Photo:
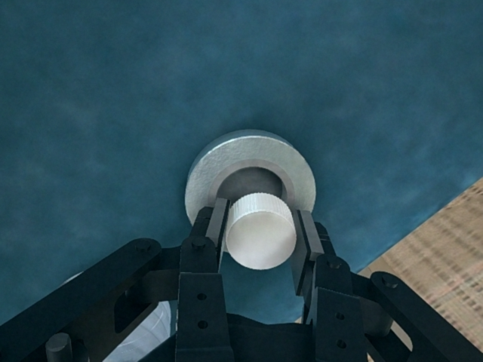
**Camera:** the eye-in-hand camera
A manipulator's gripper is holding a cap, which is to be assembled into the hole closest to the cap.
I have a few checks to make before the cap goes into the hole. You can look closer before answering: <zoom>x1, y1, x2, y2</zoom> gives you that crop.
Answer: <zoom>180, 130, 360, 310</zoom>
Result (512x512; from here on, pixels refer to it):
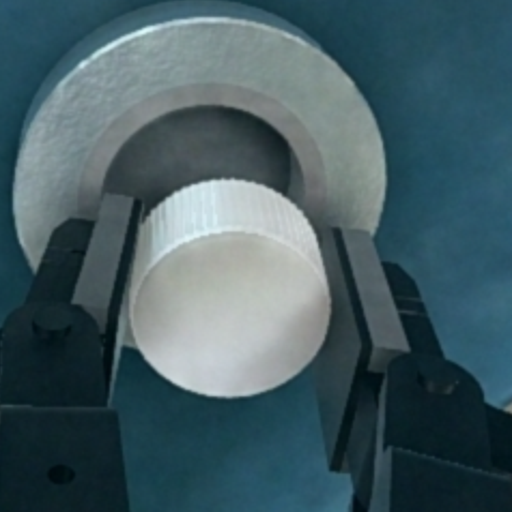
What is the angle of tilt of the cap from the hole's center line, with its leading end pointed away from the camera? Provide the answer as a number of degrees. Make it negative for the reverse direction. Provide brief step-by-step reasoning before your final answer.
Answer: If it were straight, the cap would be seen about 31° from end-on
It's seen about 30° from end-on
Its tail end leans 31 - 30 = 1° towards the camera, so its leading end points away from the camera
Answer: 1
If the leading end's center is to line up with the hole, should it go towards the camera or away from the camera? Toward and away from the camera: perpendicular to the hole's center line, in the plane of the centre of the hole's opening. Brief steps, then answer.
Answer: Leading end at [224, 263], hole at [203, 201]
Gap along the axis ≈ 6.0 mm
Pushed straight in, it lands at [219, 246]
Its miss has a component of 47.7 px away from the camera
Scale that way ≈ 4.93 px/mm
Offset = 47.7 / 4.93 = 9.7 mm
Answer: towards
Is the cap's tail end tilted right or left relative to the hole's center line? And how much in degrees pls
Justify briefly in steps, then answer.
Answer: Leading end at [224, 263]
10 mm back along its center line: [228, 293]
If it were straight, that would be at [234, 293]
The difference has a component of 6.0 px left
At about 6.1 px/mm, that's 6.0 / 6.1 = 1.0 mm
Its tail end leans asin(1.0 / 10) = 6° that way, so its leading end points right
Answer: left, 6°
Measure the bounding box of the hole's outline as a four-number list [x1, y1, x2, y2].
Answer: [100, 105, 304, 289]
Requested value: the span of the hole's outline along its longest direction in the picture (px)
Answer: 206 px
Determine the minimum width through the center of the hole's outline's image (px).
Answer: 182 px
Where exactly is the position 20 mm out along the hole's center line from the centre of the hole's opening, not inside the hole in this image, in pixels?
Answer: [221, 257]
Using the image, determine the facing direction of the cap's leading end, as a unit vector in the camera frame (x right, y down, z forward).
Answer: [0.00, -0.38, 0.93]
